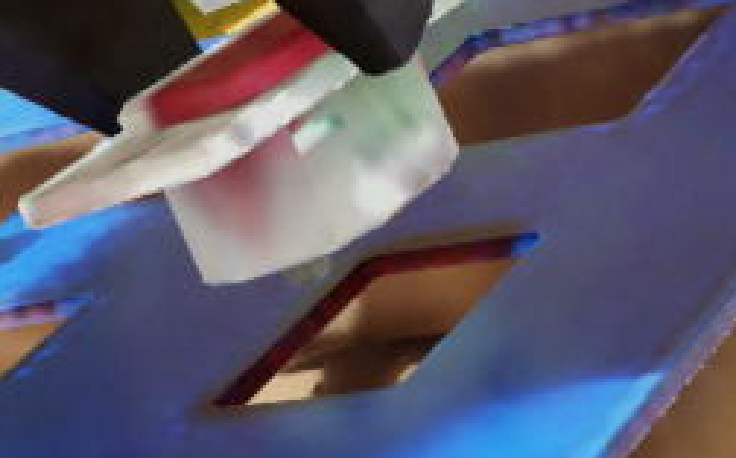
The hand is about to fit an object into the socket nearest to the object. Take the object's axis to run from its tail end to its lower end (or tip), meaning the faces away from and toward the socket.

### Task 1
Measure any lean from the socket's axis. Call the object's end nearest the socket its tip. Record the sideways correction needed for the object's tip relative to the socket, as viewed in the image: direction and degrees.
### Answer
Left, 4°
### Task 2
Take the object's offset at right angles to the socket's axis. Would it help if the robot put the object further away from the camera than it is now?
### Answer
No
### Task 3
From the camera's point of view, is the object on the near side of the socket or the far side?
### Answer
The far side.
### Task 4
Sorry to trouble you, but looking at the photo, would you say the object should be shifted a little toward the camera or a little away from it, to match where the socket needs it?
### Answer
toward
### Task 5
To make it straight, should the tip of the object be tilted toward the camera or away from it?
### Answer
The tip should be tilted 6° away from the camera.
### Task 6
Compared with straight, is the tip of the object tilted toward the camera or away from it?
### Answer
The tip is tilted 6° toward the camera.
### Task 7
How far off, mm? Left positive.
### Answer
1 mm
